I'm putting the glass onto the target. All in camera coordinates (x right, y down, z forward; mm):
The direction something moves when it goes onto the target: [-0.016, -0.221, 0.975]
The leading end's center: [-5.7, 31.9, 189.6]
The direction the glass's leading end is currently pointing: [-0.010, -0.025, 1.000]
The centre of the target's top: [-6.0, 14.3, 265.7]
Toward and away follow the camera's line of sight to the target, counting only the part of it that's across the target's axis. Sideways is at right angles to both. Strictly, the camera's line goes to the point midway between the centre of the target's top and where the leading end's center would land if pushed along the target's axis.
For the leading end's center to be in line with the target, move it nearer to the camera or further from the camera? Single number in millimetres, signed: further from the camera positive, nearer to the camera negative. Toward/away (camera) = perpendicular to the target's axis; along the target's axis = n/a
-0.4

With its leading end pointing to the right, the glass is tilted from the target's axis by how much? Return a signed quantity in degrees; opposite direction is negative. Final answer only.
0.7

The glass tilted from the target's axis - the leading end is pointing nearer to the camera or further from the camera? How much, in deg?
Further, 11.3°

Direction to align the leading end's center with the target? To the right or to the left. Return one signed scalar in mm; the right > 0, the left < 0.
0.9
